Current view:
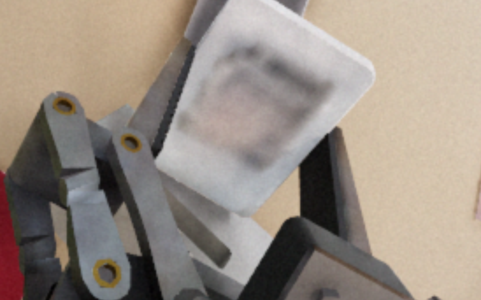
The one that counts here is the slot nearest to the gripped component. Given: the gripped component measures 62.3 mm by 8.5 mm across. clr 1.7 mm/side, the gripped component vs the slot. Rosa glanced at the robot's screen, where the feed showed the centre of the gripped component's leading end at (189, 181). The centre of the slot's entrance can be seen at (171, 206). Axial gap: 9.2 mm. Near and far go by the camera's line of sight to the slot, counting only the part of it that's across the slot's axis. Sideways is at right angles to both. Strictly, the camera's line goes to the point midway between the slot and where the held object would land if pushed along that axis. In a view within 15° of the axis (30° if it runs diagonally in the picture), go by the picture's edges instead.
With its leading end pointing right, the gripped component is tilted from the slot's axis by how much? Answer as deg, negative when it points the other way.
-1.0
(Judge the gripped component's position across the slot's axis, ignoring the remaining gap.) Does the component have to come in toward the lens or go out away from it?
in
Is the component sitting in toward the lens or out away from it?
out
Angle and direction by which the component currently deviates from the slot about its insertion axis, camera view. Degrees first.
19.5° counterclockwise
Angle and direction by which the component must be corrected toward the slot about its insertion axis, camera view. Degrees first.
19.5° clockwise
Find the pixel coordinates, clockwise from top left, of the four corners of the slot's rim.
(110, 161), (126, 150), (233, 253), (222, 271)
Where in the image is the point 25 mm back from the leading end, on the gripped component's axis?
(218, 145)
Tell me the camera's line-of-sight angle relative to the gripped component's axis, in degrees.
49.2
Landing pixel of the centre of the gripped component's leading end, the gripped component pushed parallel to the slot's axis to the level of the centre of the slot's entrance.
(180, 194)
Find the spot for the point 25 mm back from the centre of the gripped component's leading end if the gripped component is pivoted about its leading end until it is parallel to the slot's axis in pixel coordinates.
(217, 144)
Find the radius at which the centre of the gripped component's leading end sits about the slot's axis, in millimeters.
9.7
